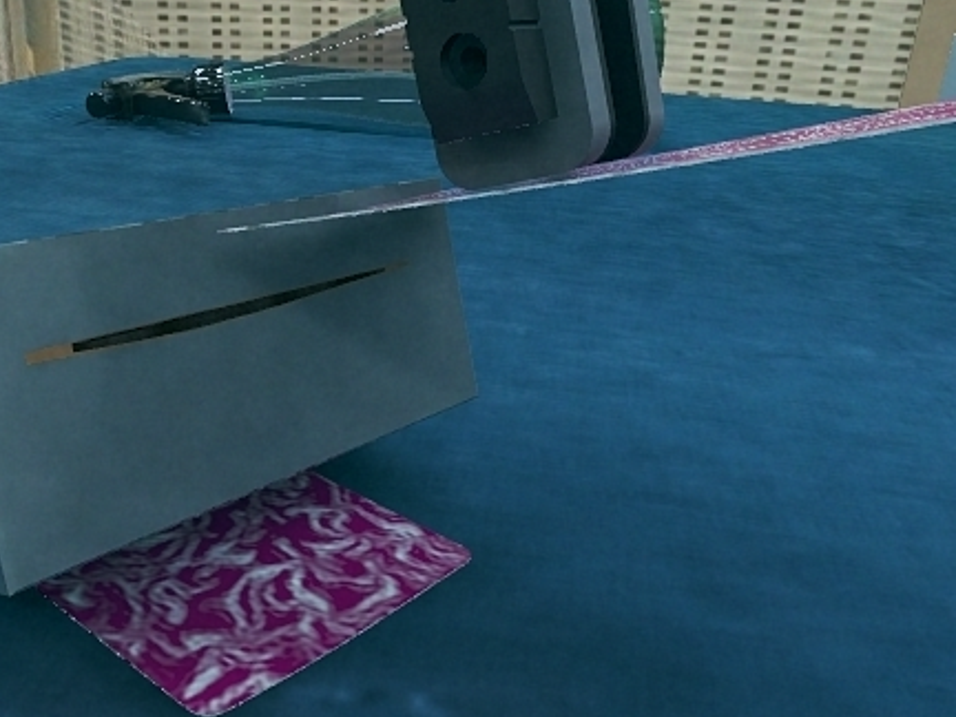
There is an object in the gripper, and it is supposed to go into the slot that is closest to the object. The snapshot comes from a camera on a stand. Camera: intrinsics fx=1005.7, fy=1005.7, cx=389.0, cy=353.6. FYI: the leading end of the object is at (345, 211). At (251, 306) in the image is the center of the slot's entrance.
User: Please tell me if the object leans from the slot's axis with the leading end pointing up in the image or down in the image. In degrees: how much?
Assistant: 1.0 deg up
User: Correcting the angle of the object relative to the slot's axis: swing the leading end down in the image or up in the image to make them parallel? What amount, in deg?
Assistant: 1.0 deg down
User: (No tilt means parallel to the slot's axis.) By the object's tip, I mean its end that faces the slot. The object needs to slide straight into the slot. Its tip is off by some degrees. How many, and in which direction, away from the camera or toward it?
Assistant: 4.8 degrees, toward the camera.
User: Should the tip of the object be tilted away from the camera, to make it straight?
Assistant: Yes
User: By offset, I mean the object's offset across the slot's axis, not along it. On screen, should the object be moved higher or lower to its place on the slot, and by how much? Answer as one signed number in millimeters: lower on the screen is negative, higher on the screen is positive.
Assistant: -11.8 mm
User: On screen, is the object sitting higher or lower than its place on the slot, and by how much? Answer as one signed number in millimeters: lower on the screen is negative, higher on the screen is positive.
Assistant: +11.8 mm
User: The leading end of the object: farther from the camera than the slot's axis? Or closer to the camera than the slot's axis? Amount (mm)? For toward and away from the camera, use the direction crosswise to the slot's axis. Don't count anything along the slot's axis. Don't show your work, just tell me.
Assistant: 18.3 mm farther
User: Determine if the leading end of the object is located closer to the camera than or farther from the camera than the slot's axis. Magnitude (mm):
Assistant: 18.3 mm farther
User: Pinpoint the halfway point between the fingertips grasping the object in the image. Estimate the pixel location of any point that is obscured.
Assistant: (548, 112)
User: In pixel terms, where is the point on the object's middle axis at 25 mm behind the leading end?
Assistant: (482, 188)
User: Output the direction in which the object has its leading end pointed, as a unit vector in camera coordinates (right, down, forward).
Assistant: [-0.78, 0.04, 0.62]
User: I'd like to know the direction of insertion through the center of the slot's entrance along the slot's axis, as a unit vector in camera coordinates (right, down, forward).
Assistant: [-0.73, 0.04, 0.68]
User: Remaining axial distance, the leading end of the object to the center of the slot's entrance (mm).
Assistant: 3.5 mm
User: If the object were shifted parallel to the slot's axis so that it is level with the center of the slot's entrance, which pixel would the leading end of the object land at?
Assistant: (329, 214)
